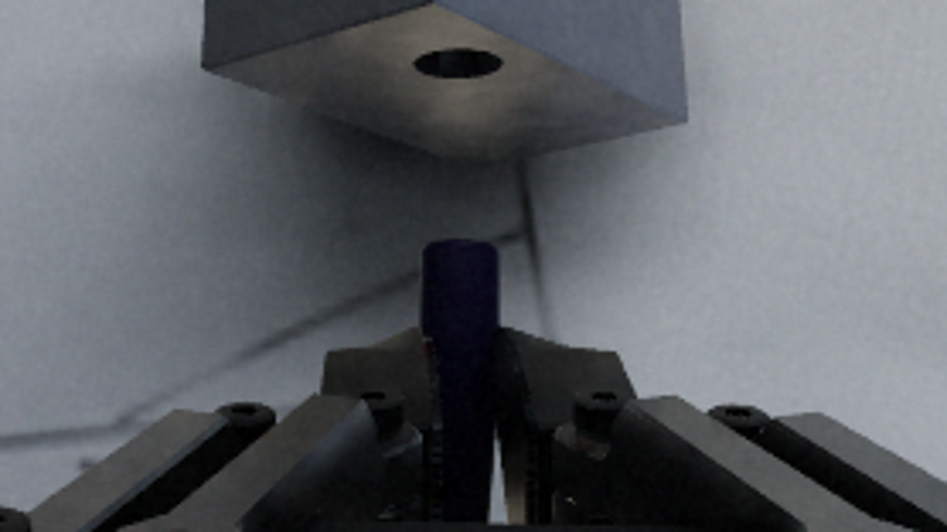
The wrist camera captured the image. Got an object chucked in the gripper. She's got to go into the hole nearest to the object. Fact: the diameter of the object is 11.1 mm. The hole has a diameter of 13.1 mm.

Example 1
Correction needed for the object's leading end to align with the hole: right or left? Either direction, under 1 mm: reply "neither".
neither
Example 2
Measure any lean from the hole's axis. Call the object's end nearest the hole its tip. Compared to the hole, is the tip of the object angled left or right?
Right.
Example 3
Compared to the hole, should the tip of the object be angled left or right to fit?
Left.
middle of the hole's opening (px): [458, 64]
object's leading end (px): [460, 247]
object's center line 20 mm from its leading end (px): [458, 393]
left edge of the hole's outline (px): [413, 64]
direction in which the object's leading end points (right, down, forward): [0.02, -0.93, 0.35]
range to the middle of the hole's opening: 23.6 cm
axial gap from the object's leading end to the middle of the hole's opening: 27.1 mm
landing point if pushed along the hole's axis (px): [457, 64]
